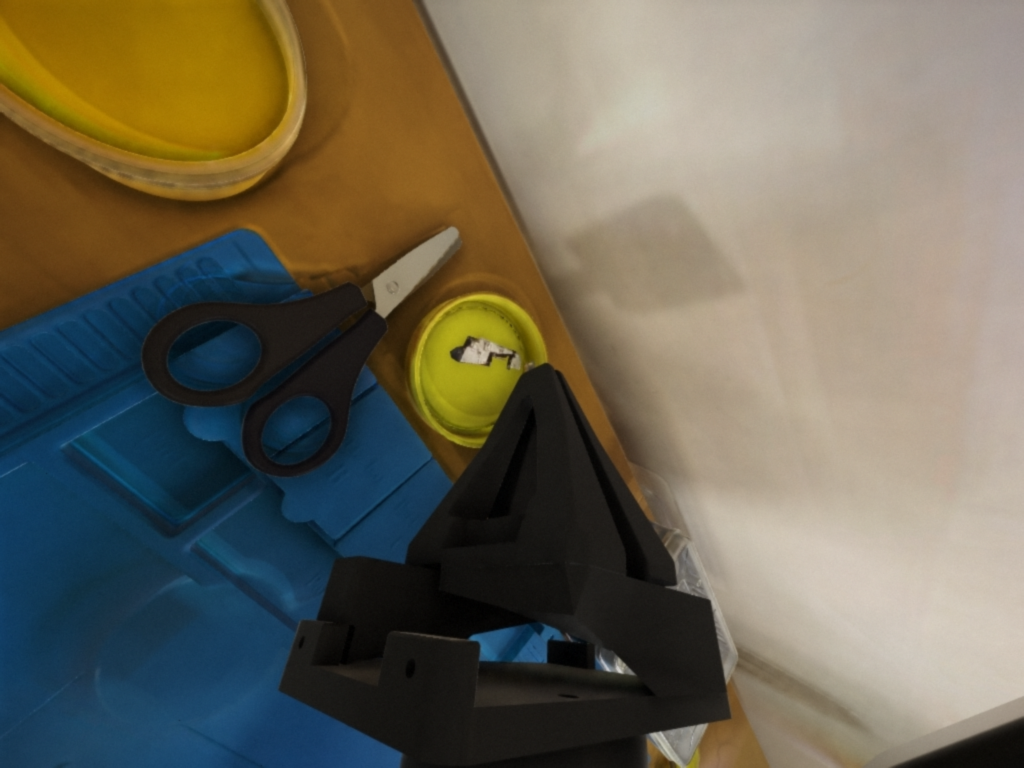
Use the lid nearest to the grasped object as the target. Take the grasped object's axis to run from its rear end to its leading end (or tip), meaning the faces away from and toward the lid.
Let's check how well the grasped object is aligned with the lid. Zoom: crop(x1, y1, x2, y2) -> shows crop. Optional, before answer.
crop(350, 300, 630, 580)
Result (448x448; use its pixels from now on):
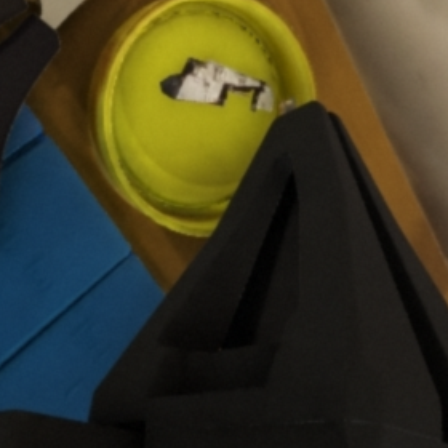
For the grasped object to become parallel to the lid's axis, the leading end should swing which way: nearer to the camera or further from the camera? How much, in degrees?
Can't tell exactly from this view: probably between 21° nearer and 8° further. I'd look again from closer, or from another side.
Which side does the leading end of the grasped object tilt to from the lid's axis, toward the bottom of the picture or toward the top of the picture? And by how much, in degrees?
Unclear from this view: probably between 25° up and 4° down. I'd look again from closer, or from another side.
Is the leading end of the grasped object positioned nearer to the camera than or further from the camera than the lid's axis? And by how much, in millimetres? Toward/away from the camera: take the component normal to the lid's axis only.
0.5 mm nearer
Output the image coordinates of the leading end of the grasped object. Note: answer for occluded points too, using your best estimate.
[285, 115]
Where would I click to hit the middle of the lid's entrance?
[223, 113]
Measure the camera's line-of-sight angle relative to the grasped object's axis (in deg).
38
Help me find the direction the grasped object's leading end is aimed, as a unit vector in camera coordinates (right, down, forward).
[-0.58, -0.10, 0.81]
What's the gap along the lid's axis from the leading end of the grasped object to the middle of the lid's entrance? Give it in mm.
30.1 mm
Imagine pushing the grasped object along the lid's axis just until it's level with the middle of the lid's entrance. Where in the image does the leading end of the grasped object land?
[223, 108]
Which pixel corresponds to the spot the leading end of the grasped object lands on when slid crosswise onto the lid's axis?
[286, 120]
